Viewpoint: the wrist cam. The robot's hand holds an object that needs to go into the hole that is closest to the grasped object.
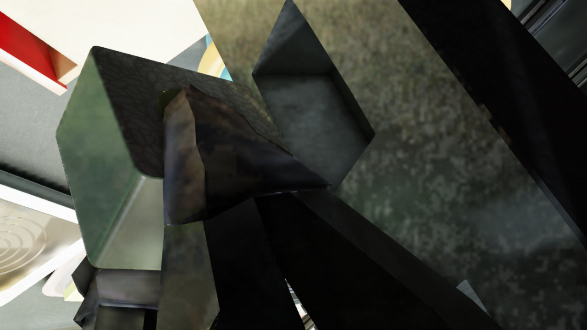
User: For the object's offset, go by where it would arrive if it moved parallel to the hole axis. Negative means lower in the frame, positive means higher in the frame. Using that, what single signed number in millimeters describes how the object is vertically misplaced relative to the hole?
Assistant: -15 mm

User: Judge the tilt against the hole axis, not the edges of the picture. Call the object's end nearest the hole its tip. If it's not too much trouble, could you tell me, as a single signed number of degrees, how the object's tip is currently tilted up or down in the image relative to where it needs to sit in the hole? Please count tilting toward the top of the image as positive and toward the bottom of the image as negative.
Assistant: -12°

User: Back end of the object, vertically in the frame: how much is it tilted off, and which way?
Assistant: 12°, up

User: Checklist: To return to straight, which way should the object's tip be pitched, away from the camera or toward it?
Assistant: The tip should be pitched 6° toward the camera.

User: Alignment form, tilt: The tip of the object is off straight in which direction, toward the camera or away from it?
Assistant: The tip is off straight by 6° away from the camera.

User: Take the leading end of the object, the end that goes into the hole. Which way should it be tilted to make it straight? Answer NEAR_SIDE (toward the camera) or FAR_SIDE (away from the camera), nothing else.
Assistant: NEAR_SIDE

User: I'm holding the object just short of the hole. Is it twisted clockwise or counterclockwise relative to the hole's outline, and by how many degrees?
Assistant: Counterclockwise, 9 degrees.

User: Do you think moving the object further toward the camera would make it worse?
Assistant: No

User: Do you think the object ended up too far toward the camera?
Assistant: No

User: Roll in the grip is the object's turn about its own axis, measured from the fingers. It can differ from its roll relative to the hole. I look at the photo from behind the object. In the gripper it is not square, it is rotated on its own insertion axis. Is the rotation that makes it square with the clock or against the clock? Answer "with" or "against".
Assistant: with

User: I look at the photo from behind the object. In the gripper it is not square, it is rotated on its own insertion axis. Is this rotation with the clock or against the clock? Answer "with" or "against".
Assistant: against
